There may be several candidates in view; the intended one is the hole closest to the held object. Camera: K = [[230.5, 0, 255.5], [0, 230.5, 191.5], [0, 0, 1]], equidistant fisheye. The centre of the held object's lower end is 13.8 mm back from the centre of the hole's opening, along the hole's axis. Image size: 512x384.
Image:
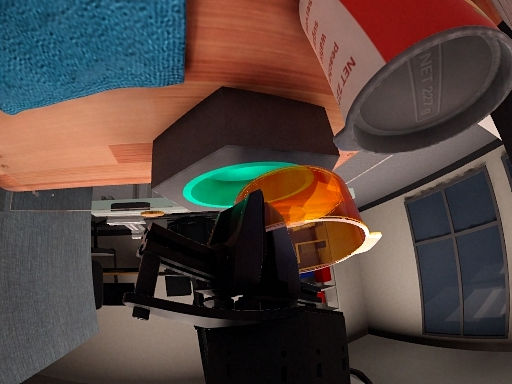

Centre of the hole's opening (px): [249, 190]
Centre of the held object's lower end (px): [290, 201]
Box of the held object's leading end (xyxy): [235, 163, 343, 227]
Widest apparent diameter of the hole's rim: 116 px
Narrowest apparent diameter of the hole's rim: 37 px
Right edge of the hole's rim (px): [306, 180]
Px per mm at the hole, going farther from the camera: 0.4
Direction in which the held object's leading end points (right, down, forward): [-0.08, -0.80, 0.59]
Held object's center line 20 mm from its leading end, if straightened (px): [296, 230]
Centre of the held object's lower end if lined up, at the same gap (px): [251, 208]
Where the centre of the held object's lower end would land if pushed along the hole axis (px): [287, 182]
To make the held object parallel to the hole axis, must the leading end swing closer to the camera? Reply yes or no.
Yes
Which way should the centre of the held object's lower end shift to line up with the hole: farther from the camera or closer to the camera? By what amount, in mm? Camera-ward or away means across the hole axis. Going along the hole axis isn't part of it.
Hard to tell from this view: somewhere between 2.0 mm closer and 8.0 mm farther. I'd look again from closer, or from another side.
